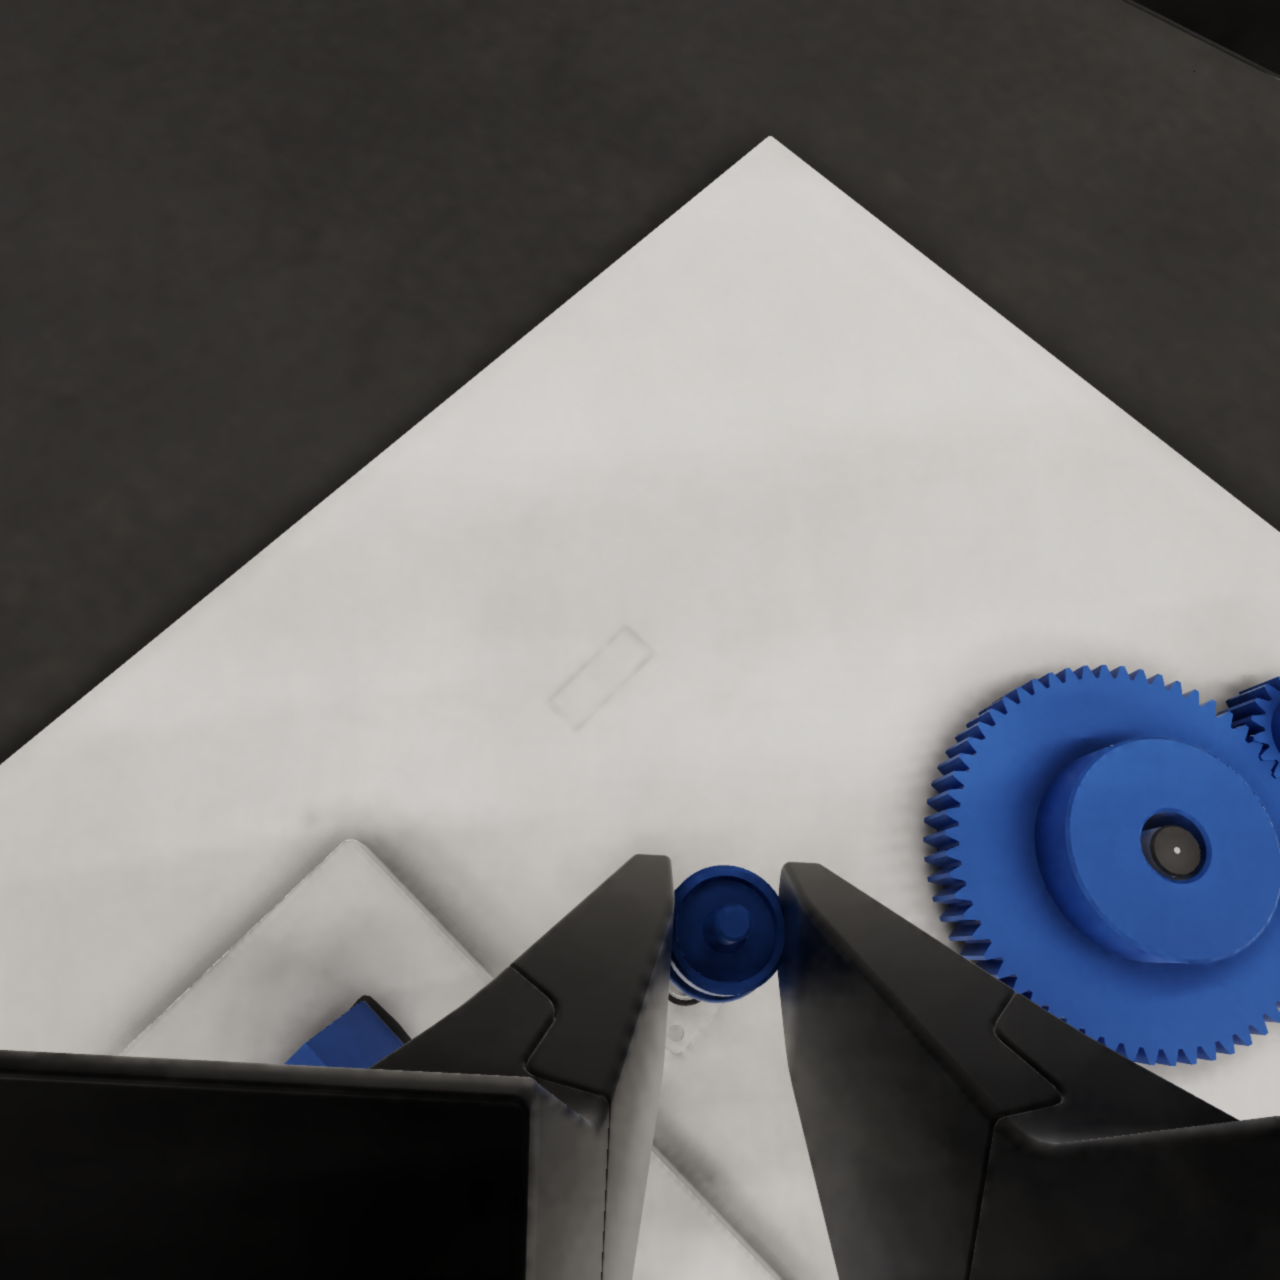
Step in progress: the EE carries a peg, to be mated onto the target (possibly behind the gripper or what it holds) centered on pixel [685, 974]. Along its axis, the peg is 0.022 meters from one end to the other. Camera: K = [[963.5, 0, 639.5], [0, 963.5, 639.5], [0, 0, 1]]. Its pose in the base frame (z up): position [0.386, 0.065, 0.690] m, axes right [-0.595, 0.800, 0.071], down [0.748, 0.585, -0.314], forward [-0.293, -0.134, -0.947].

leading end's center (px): (714, 939)
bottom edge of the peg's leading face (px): (715, 1003)
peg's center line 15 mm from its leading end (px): (726, 928)
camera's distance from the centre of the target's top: 14.5 cm
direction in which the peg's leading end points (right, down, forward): [-0.02, 0.37, 0.93]
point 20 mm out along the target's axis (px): (704, 976)
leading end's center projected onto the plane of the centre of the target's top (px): (689, 942)

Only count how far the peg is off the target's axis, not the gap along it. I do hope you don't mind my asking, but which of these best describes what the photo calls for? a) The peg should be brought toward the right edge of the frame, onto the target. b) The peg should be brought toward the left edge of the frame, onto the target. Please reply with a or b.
b

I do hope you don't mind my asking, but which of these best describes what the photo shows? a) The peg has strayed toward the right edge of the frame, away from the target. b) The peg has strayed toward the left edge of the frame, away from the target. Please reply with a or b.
a

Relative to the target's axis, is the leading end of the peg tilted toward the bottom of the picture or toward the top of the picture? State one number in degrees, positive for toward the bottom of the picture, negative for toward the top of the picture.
3

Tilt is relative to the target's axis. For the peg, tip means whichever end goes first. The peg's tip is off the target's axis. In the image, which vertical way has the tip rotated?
Down

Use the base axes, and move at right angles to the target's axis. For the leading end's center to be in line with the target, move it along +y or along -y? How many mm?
2.1 mm +y

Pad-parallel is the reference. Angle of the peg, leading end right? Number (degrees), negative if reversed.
0

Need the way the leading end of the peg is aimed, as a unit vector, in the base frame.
[0.01, 0.08, -1.00]

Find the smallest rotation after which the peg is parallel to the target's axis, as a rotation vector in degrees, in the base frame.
[-4, 1, 0]

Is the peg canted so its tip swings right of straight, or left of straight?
Right

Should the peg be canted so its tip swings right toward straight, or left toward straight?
Left

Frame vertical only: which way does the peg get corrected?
Toward the bottom

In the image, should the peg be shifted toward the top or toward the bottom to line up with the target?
Toward the bottom
